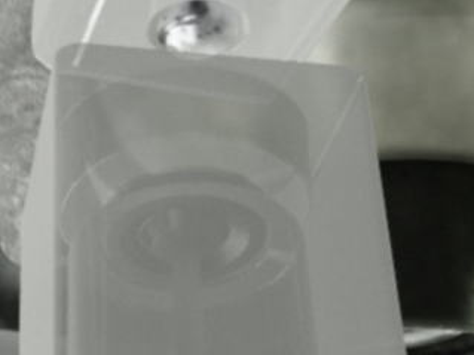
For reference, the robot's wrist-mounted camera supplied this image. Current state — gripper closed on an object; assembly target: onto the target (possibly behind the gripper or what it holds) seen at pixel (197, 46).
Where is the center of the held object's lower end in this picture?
[179, 152]
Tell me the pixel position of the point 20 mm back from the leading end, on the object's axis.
[185, 254]
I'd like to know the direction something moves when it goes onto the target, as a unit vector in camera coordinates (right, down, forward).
[0.06, -0.94, 0.32]
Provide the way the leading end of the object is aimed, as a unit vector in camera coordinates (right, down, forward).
[0.03, -0.88, 0.47]
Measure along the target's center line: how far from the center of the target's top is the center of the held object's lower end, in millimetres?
15.5 mm
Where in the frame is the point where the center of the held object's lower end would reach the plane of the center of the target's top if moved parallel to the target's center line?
[180, 70]
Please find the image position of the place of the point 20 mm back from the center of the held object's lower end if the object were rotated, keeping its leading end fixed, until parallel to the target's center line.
[177, 264]
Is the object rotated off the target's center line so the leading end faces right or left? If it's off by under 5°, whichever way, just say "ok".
ok
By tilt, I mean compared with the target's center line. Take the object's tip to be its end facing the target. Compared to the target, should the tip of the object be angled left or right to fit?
Right.
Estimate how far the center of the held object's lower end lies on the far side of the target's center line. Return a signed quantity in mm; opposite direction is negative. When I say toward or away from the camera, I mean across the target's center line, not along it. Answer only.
6.8
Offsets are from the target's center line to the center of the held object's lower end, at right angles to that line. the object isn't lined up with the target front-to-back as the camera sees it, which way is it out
back, away from the camera
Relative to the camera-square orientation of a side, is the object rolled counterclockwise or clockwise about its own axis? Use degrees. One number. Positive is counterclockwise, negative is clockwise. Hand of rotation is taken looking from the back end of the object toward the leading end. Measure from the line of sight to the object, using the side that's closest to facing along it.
-15
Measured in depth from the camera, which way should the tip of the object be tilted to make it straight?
Toward the camera
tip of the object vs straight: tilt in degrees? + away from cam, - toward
+9°
